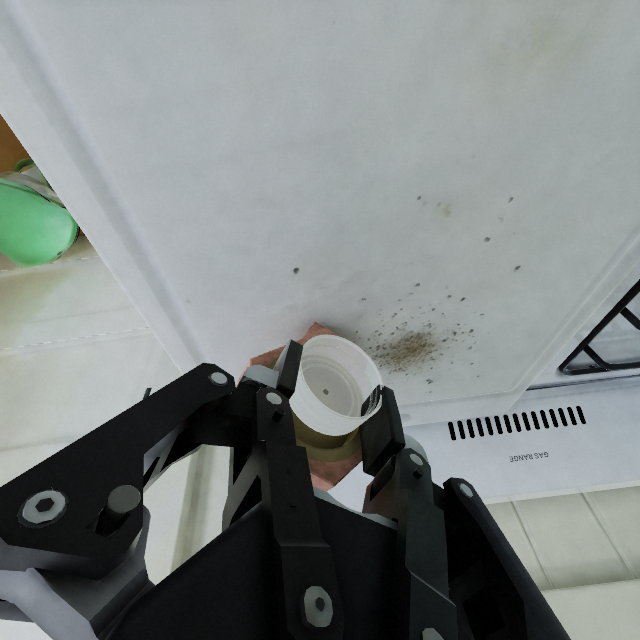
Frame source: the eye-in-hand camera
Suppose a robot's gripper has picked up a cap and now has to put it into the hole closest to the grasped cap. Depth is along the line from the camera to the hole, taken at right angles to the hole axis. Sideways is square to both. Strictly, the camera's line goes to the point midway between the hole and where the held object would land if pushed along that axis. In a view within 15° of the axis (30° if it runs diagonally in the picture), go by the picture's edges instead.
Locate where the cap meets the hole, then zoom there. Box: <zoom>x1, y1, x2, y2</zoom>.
<zoom>200, 330, 400, 530</zoom>
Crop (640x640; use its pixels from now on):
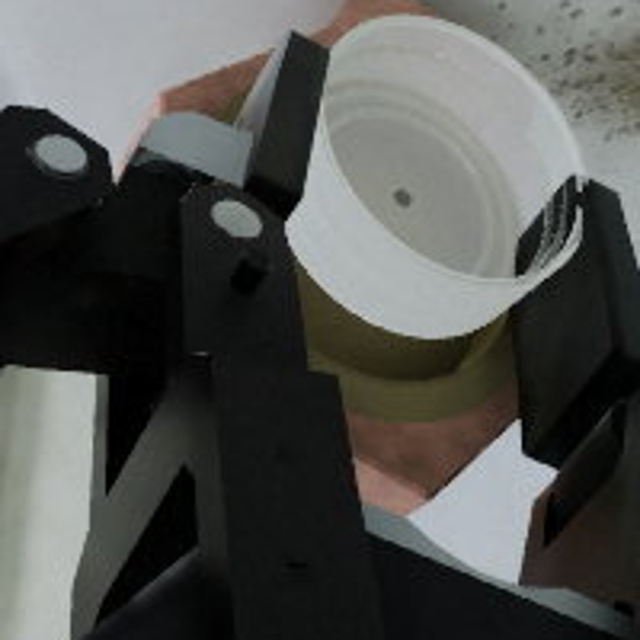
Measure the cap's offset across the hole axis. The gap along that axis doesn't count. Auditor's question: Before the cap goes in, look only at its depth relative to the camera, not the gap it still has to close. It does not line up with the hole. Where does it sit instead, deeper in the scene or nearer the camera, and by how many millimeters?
Deeper in the scene, 2.3 mm
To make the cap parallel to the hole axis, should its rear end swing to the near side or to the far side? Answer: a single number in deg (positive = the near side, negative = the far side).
0
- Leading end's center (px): [400, 200]
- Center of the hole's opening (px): [380, 221]
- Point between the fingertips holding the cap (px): [420, 153]
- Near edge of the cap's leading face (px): [316, 289]
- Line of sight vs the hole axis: 39°
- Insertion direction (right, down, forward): [-0.44, 0.63, 0.64]
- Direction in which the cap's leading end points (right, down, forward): [-0.45, 0.63, 0.63]
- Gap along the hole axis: 4.0 mm
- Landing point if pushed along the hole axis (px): [388, 213]
